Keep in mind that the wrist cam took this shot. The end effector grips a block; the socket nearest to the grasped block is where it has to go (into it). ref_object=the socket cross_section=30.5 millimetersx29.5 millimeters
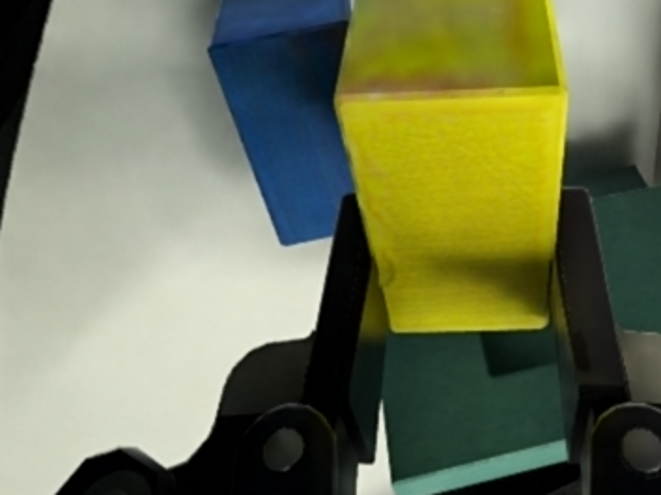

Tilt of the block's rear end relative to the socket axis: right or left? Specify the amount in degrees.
0°
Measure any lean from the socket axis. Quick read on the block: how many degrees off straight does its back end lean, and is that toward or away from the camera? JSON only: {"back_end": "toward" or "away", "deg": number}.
{"back_end": "away", "deg": 6}
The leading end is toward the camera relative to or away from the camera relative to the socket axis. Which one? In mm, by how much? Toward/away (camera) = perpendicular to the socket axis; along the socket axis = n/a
Toward, 7.9 mm
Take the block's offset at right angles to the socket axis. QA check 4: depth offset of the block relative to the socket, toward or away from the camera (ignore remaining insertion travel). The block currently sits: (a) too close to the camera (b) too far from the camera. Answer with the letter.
a
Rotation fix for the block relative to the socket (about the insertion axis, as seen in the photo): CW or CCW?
CCW
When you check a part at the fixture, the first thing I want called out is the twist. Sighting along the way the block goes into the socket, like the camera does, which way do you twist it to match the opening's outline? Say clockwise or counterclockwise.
counterclockwise
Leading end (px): (467, 264)
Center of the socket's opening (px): (536, 301)
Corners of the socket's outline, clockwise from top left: (462, 259), (577, 234), (618, 348), (489, 378)
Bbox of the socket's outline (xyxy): [462, 234, 618, 378]
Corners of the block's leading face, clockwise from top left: (399, 208), (535, 203), (548, 330), (389, 335)
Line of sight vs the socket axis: 23°
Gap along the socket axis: 35.5 mm
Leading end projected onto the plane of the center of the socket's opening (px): (474, 333)
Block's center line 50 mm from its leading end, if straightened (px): (450, 100)
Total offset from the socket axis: 16.7 mm
